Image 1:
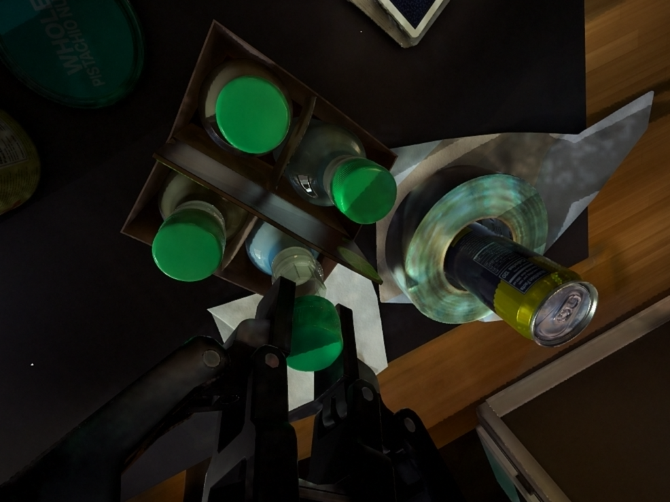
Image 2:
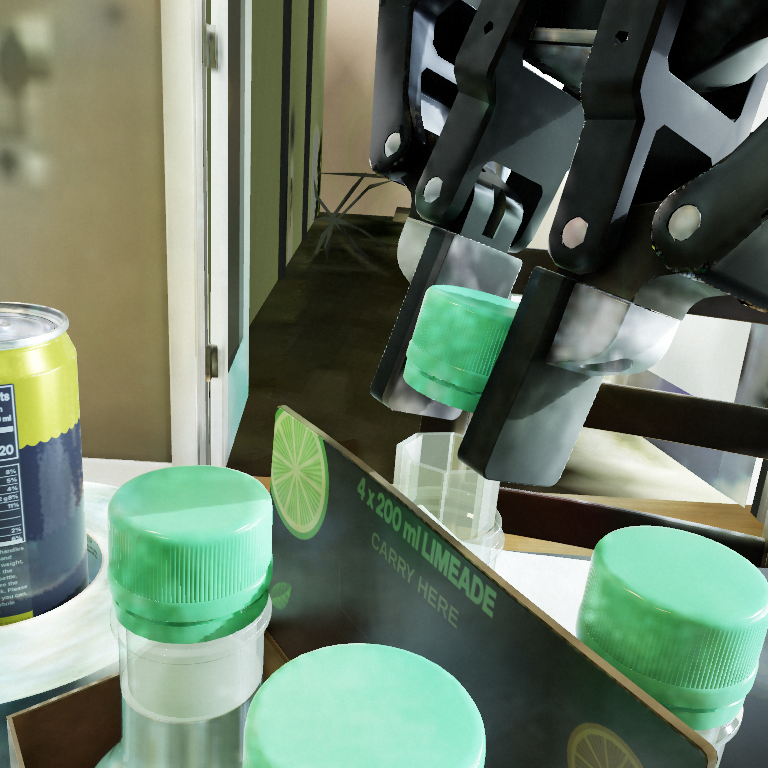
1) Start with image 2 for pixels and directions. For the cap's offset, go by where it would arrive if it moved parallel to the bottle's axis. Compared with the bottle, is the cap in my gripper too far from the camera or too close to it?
It's too far from the camera.
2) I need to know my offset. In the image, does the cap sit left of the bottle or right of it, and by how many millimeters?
Right of it, 1.6 mm
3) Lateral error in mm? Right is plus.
1.6 mm
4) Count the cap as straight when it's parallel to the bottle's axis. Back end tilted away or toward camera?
away
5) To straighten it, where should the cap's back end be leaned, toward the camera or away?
It should be leaned toward the camera.
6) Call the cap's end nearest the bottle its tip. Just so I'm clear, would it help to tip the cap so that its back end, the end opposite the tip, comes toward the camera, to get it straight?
Yes
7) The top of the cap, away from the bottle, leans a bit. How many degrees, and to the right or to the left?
10° to the right
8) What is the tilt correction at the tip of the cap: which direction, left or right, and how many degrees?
Right, 10°
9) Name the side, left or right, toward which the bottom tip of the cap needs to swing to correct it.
right
